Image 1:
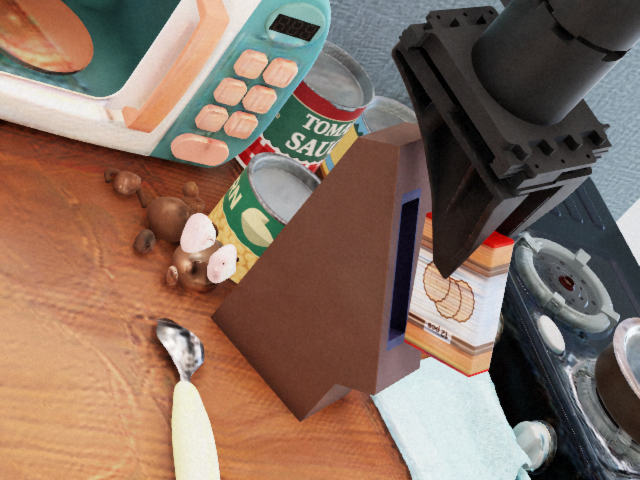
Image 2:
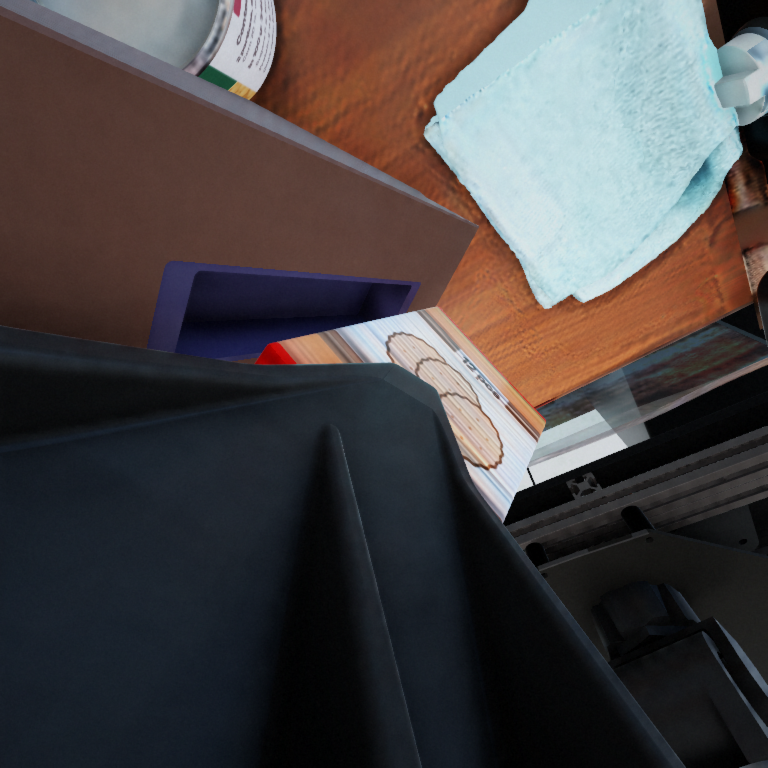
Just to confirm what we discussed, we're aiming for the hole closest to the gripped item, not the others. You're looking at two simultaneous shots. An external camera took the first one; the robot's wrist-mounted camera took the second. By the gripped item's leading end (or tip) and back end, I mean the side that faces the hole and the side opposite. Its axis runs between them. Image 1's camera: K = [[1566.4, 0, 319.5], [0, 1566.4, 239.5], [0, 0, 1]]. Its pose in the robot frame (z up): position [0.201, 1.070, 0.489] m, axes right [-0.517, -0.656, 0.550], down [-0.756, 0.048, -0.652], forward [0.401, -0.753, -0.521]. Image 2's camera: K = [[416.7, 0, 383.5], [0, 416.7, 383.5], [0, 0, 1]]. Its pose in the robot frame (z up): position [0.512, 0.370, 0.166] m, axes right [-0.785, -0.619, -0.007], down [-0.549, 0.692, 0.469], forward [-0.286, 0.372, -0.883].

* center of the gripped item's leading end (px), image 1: (424,275)
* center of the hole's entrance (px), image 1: (403,269)
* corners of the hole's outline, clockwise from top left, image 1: (402,204), (419,197), (405,332), (388,342)
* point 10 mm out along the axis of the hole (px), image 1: (420,274)
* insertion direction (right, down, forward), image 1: [-0.85, -0.22, 0.48]
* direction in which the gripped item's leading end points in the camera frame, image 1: [-0.68, -0.36, 0.64]
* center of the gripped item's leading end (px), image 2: (360,340)
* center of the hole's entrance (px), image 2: (324,314)
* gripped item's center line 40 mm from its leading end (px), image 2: (472,467)
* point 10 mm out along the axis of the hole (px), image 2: (352,335)
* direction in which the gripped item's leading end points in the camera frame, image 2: [-0.65, -0.74, 0.15]
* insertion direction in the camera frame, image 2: [-0.74, -0.58, 0.34]
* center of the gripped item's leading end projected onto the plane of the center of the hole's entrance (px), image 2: (324,313)
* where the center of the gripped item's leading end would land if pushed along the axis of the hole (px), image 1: (403,270)
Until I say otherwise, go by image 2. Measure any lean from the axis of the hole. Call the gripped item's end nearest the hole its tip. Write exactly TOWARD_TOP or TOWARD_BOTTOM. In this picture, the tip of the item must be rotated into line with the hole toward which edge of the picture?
TOWARD_BOTTOM
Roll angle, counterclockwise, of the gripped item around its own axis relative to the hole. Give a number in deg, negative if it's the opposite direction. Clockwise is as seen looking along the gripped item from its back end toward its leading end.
1
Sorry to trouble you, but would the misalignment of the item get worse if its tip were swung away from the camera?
No
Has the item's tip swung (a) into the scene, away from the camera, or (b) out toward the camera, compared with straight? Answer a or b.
b
